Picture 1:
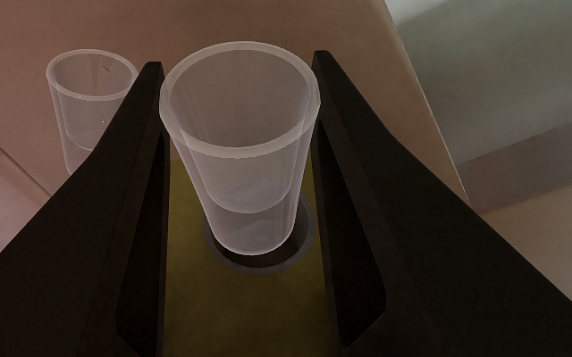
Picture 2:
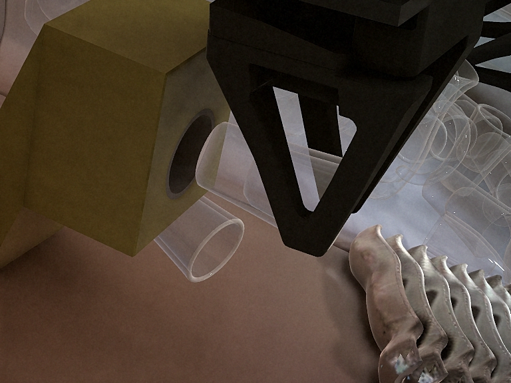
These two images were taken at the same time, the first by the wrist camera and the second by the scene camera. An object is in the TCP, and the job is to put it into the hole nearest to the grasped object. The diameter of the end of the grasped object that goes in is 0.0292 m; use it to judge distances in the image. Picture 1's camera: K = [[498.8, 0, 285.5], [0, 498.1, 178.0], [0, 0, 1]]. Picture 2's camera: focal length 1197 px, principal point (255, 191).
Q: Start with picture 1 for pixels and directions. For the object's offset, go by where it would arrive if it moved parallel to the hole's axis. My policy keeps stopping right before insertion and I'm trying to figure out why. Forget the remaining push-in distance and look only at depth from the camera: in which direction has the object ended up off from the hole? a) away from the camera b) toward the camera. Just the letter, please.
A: b

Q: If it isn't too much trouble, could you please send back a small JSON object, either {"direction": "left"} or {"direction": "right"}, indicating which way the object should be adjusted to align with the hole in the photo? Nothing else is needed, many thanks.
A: {"direction": "right"}

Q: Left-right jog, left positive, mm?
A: -2 mm

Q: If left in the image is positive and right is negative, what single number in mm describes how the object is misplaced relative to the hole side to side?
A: +2 mm
